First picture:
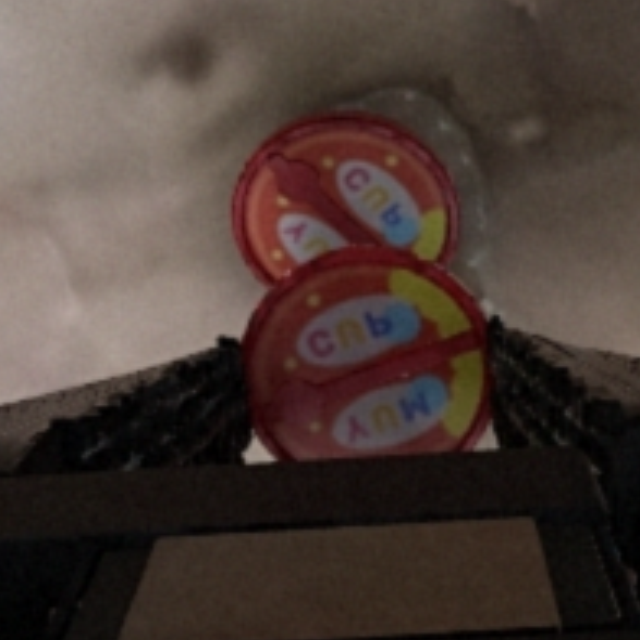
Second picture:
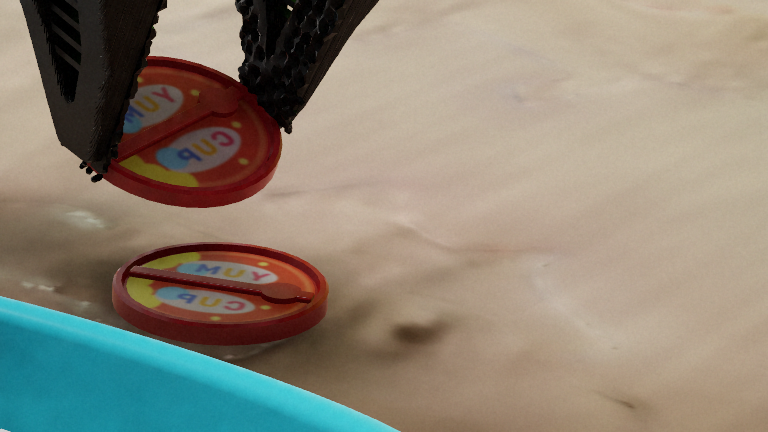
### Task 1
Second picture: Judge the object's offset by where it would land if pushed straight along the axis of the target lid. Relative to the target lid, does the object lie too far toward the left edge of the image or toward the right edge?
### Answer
It lies too far toward the left edge.

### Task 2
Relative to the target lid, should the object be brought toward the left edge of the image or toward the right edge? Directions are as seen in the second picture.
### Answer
It should be brought toward the right edge.

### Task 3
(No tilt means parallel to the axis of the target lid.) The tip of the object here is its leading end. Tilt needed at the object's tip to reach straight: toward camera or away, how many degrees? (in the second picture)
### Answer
Toward, 18°

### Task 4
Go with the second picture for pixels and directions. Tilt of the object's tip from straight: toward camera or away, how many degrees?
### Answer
Away, 18°

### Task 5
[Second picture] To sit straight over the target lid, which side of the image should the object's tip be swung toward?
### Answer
Right

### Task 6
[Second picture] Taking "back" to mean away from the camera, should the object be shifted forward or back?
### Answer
forward

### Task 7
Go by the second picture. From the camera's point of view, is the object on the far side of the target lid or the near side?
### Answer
The far side
